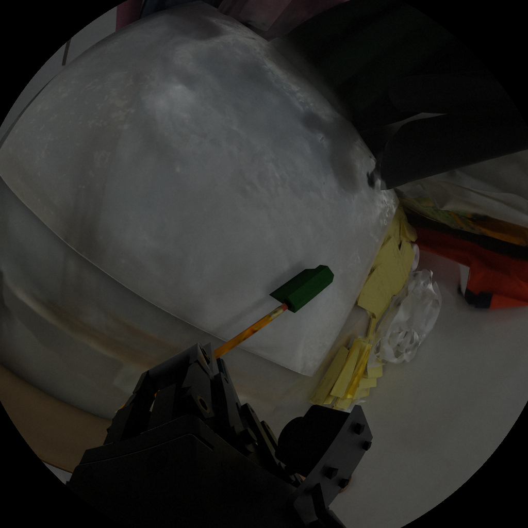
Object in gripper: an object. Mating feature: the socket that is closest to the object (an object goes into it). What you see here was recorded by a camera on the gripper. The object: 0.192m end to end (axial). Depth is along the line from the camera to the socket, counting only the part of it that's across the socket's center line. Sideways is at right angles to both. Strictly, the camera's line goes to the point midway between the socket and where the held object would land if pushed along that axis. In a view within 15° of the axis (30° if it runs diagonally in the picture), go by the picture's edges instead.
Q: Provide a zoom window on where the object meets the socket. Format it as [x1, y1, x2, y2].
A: [230, 260, 330, 360]
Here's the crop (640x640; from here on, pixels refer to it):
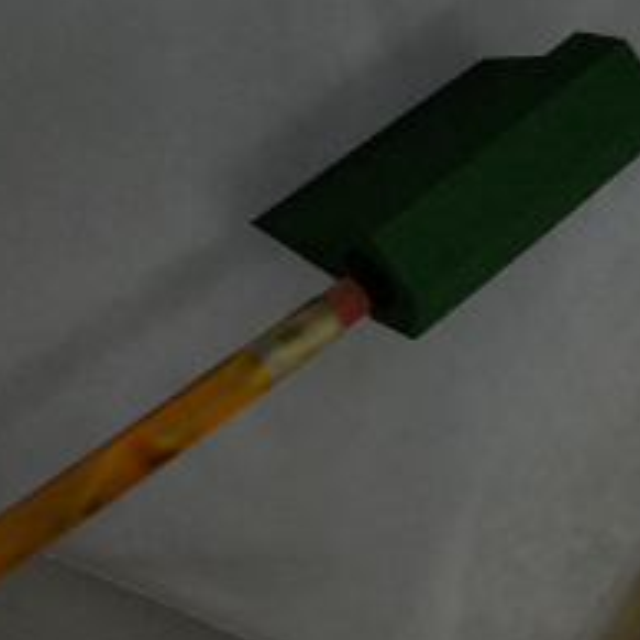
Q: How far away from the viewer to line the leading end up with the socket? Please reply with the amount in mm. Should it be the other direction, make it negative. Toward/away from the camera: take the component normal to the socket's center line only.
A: -6.1
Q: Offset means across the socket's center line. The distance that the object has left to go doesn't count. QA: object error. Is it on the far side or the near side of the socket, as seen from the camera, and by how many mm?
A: Far side, 6.1 mm
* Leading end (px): [359, 292]
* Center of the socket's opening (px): [370, 279]
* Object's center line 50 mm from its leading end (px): [75, 494]
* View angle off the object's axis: 69 deg
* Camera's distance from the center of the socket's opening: 18.5 cm
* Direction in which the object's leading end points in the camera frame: [0.79, -0.48, 0.39]
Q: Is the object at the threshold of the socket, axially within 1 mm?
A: Yes
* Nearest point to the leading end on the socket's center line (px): [369, 280]
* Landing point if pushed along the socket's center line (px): [360, 291]
